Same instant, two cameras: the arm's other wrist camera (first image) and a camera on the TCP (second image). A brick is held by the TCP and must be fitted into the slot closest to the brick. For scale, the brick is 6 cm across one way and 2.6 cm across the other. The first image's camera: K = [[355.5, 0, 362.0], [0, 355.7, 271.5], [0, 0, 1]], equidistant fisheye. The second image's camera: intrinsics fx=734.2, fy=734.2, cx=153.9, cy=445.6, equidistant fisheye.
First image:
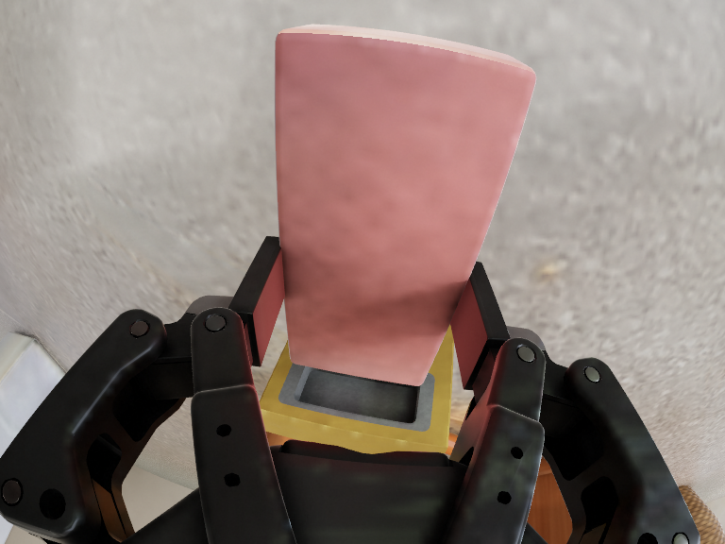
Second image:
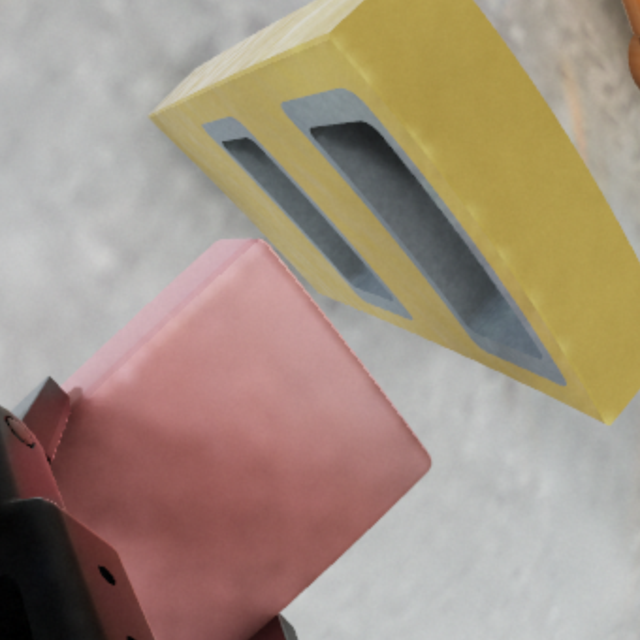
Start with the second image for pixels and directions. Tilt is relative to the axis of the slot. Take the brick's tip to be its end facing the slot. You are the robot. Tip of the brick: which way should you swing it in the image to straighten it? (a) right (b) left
b

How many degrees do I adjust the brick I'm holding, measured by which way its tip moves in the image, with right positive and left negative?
-3°

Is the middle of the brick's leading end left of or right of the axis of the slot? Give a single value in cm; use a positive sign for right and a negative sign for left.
0.0

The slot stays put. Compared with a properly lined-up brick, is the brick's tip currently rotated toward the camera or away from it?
The tip is rotated 5° away from the camera.

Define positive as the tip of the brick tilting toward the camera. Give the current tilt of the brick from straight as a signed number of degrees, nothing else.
-5

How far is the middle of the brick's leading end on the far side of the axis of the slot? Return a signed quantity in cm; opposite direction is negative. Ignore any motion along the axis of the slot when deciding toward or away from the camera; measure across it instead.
-0.1

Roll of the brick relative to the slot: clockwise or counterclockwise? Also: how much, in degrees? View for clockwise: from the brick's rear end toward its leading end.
counterclockwise, 3 deg
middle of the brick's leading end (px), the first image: (359, 354)
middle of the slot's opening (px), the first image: (358, 389)
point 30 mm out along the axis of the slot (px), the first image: (359, 354)
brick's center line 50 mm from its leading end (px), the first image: (372, 275)
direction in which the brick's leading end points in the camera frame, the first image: [-0.10, 0.73, 0.68]
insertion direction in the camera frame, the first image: [-0.03, 0.79, 0.62]
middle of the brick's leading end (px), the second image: (333, 346)
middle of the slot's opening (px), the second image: (430, 241)
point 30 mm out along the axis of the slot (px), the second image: (334, 344)
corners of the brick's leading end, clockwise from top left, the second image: (223, 234), (263, 232), (440, 463), (383, 433)
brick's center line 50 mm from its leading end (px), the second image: (151, 517)
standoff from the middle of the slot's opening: 3.1 cm
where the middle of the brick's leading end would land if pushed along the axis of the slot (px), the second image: (432, 242)
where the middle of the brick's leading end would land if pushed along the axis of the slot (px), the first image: (358, 390)

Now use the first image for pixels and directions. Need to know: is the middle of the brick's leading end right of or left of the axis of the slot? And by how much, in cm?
0.0 cm

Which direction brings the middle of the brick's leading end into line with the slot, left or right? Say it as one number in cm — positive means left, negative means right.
0.0
